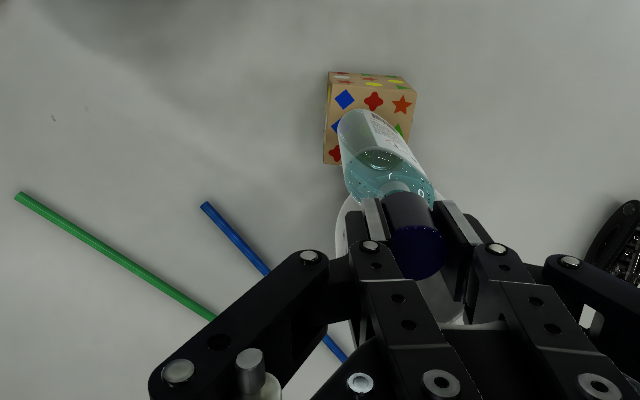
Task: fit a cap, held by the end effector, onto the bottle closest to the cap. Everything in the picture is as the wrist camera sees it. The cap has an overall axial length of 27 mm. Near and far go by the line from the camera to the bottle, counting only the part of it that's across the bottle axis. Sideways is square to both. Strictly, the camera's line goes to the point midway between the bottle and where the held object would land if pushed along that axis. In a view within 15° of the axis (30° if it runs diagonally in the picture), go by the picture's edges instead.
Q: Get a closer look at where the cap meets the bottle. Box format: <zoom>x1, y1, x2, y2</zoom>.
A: <zoom>330, 160, 460, 290</zoom>
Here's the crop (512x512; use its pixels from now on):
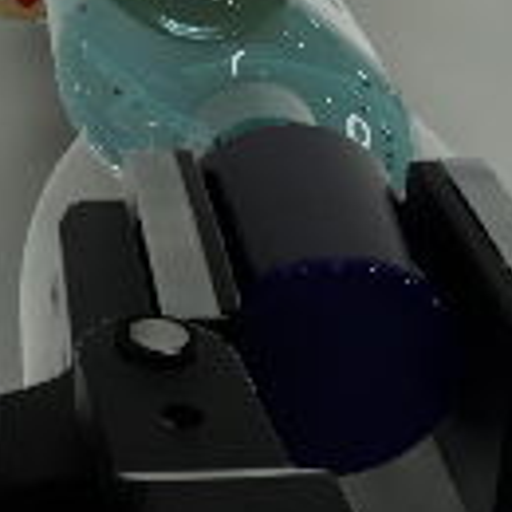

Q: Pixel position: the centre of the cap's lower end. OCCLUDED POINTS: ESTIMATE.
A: (281, 223)

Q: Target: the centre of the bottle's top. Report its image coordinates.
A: (251, 144)

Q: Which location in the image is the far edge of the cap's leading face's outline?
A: (317, 310)

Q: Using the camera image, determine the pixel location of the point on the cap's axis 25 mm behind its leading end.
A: (327, 367)

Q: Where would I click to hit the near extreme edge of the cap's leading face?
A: (243, 130)

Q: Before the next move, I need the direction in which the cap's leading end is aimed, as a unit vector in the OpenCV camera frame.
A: [0.00, -0.49, 0.87]

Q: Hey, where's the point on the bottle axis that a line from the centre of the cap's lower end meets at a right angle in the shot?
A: (286, 228)

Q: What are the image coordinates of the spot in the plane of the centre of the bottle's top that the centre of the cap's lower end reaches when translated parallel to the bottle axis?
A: (247, 138)

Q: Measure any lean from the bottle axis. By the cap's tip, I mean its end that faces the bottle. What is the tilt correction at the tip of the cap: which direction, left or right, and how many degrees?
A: Left, 2.3°

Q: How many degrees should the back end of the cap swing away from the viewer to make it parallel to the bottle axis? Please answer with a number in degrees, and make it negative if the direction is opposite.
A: -3.9

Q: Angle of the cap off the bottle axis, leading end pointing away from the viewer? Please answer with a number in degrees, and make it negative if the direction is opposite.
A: -3.9

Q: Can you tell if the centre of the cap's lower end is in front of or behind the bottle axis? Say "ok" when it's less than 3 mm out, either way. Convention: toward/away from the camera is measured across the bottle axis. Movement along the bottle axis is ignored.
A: ok

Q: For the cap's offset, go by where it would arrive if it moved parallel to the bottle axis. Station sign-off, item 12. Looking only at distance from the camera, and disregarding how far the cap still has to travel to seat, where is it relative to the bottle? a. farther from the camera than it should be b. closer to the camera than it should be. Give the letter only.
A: b
